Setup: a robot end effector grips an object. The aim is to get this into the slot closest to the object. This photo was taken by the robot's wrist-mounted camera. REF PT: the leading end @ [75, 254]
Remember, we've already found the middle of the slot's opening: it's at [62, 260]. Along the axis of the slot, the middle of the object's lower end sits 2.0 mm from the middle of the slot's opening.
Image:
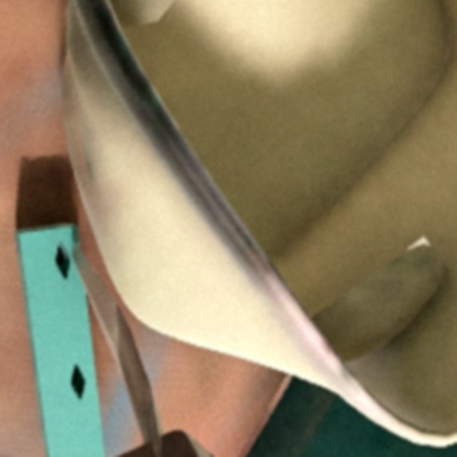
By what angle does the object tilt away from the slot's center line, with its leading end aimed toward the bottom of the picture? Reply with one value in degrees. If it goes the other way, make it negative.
-4
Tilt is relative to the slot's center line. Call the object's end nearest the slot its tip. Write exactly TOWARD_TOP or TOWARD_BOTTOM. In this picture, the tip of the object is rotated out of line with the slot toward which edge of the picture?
TOWARD_TOP
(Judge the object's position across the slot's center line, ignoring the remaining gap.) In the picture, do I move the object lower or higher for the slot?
Move it lower in the picture.
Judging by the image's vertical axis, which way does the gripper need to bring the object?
Down
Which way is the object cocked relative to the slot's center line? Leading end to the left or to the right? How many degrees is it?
Right, 5°
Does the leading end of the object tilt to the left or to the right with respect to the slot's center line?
Right
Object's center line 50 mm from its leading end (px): [88, 287]
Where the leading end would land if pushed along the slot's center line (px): [74, 253]
